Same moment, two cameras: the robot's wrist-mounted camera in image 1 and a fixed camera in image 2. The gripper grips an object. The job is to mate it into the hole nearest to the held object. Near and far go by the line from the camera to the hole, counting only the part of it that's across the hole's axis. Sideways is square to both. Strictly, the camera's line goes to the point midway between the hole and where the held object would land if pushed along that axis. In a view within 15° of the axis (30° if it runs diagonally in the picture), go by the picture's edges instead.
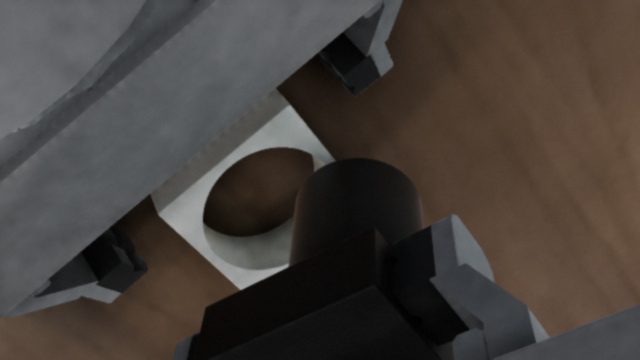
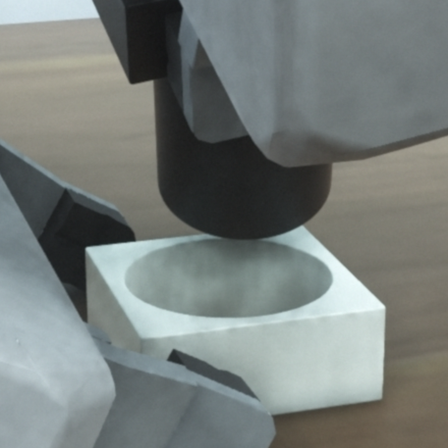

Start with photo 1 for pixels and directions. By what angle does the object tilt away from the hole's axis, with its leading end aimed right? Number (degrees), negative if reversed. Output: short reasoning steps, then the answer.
Leading end at [358, 208]
50 mm back along its center line: [357, 342]
If it were straight, that would be at [445, 313]
The difference has a component of 88.1 px left
At about 4.31 px/mm, that's 88.1 / 4.31 = 20.4 mm
Its back end leans asin(20.4 / 50) = 24° that way, so its leading end points right
Final answer: +24
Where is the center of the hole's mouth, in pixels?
[272, 211]
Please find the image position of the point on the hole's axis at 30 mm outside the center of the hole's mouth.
[307, 267]
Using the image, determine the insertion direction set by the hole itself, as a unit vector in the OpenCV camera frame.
[-0.36, -0.46, 0.81]
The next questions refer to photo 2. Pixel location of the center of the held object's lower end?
[244, 179]
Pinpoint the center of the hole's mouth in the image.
[228, 275]
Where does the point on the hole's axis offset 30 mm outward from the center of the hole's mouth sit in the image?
[228, 129]
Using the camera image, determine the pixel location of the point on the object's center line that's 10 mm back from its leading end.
[244, 143]
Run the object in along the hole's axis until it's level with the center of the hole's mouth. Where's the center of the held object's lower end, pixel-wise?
[244, 236]
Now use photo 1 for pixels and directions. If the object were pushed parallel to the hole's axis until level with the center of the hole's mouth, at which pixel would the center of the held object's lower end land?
[341, 187]
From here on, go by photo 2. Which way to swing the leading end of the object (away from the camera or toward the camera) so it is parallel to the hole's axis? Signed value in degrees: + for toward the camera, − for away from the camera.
+25
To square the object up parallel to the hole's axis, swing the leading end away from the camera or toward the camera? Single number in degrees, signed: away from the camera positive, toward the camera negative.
-25
